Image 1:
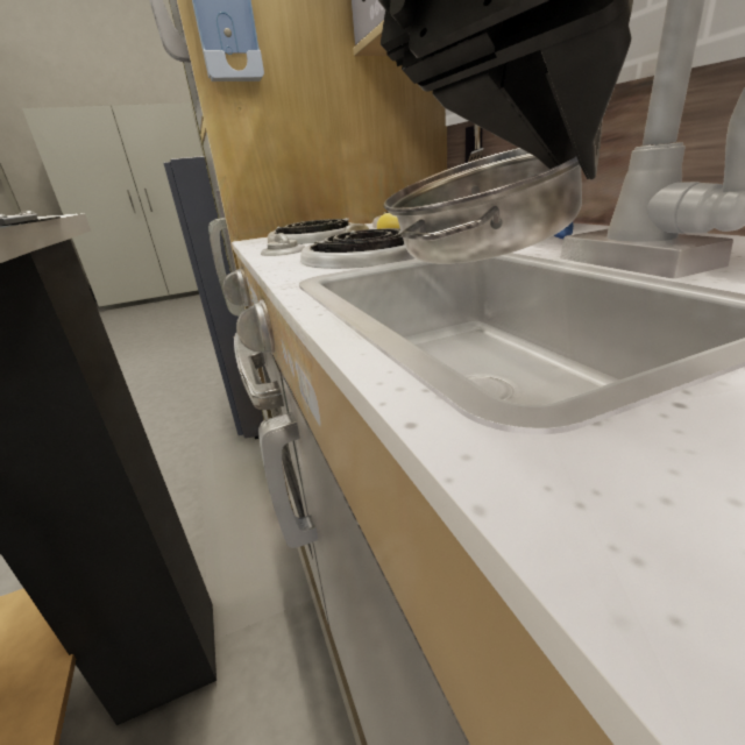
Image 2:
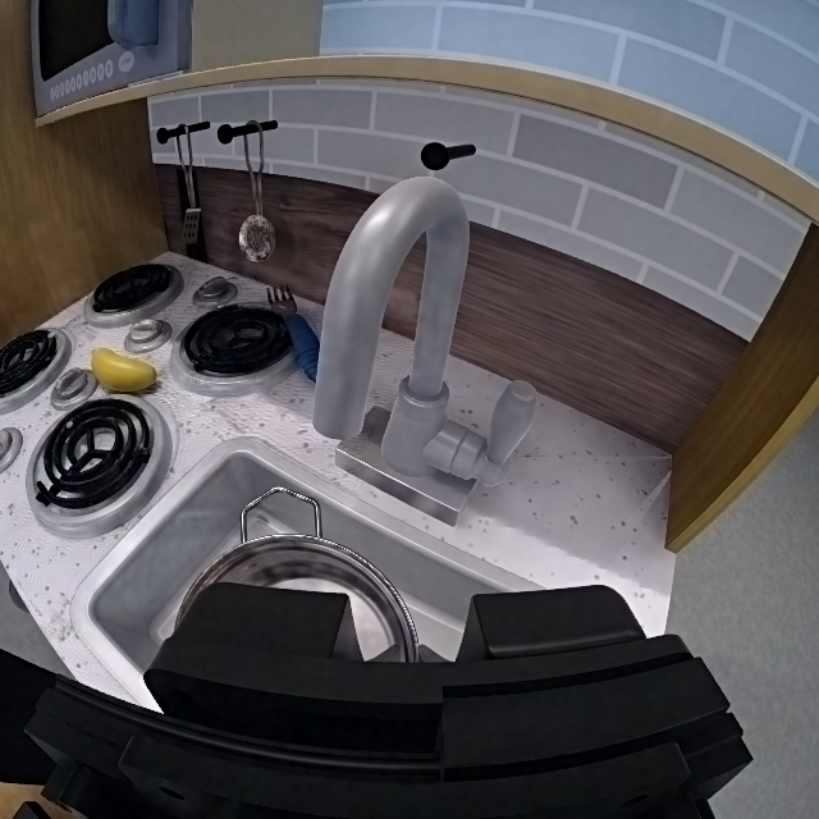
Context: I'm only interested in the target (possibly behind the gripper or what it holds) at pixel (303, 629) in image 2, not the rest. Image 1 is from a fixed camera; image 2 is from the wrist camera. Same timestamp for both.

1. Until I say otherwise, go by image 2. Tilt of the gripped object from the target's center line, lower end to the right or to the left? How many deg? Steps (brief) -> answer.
Lower end at (305, 656)
10 mm back along its center line: (300, 656)
If it were straight, that would be at (303, 652)
The difference has a component of 2.6 px to the left
At about 2.36 px/mm, that's 2.6 / 2.36 = 1.1 mm
Its tail end leans asin(1.1 / 10) = 6° that way, so its lower end points to the right
Final answer: right, 6°
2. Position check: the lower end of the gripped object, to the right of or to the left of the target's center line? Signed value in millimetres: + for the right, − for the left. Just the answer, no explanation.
7.5
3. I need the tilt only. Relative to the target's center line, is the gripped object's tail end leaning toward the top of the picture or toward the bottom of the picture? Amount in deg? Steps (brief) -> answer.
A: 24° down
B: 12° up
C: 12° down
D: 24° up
Lower end at (305, 656)
10 mm back along its center line: (300, 656)
If it were straight, that would be at (303, 652)
The difference has a component of 4.5 px toward the bottom of the picture
At about 2.22 px/mm, that's 4.5 / 2.22 = 2.0 mm
Its tail end leans asin(2.0 / 10) = 12° that way, so its lower end points toward the top of the picture
Final answer: C
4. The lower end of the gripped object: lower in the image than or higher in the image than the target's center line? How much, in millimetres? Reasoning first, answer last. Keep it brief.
Lower end at (305, 656), target at (303, 629)
Gap along the axis ≈ 37.3 mm
Pushed straight in, it lands at (314, 669)
Its miss has a component of 38.0 px toward the bottom of the picture
Scale that way ≈ 1.75 px/mm
Offset = 38.0 / 1.75 = 21.7 mm
Final answer: lower, 21.7 mm
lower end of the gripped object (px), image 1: (489, 234)
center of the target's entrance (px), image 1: (490, 291)
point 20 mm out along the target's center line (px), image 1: (492, 258)
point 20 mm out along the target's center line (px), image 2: (299, 620)
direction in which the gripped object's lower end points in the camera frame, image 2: [0.01, 0.55, 0.84]
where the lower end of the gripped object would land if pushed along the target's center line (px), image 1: (486, 302)
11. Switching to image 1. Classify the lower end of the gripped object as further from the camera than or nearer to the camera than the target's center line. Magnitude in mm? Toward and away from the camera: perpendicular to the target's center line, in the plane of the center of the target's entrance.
nearer, 22.9 mm
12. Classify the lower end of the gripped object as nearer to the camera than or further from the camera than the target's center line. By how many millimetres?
nearer, 22.9 mm
